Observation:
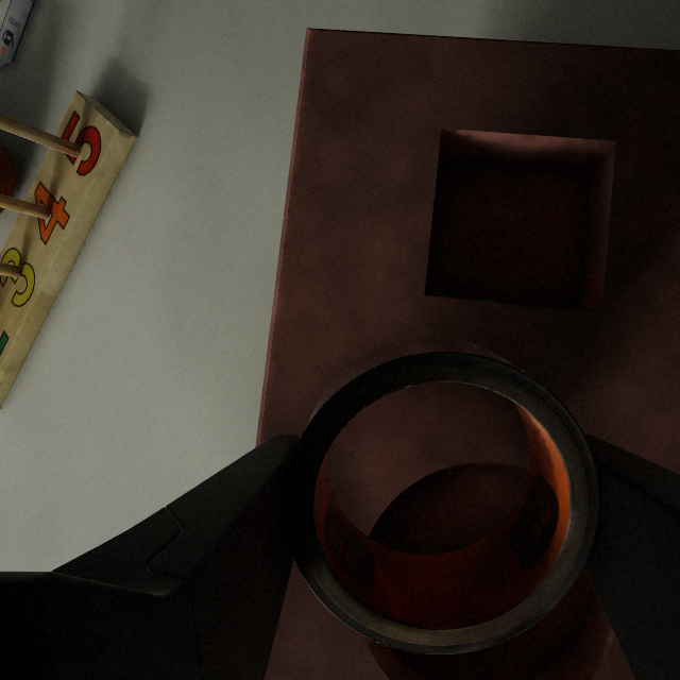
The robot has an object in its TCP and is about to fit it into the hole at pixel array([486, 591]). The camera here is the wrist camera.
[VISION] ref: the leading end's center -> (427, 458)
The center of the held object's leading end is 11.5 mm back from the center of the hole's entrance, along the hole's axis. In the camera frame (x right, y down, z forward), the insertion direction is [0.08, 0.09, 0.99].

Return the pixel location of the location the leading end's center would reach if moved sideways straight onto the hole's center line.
(495, 611)
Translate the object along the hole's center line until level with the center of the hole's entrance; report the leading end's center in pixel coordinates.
(424, 453)
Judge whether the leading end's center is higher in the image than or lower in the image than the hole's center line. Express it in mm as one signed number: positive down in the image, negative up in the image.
-27.3
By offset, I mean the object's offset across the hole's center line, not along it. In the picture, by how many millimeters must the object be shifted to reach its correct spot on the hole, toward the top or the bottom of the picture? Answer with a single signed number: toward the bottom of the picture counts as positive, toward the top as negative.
+27.3 mm
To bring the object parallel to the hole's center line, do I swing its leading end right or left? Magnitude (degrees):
right, 1.9°
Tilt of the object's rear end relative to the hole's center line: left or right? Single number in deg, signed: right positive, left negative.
1.9
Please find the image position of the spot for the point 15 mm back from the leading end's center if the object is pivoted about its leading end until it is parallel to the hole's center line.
(432, 467)
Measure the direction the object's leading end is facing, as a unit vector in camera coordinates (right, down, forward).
[0.05, -0.10, 0.99]
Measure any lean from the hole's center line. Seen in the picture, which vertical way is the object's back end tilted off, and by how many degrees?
Down, 10.7°
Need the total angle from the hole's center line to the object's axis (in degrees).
10.9°
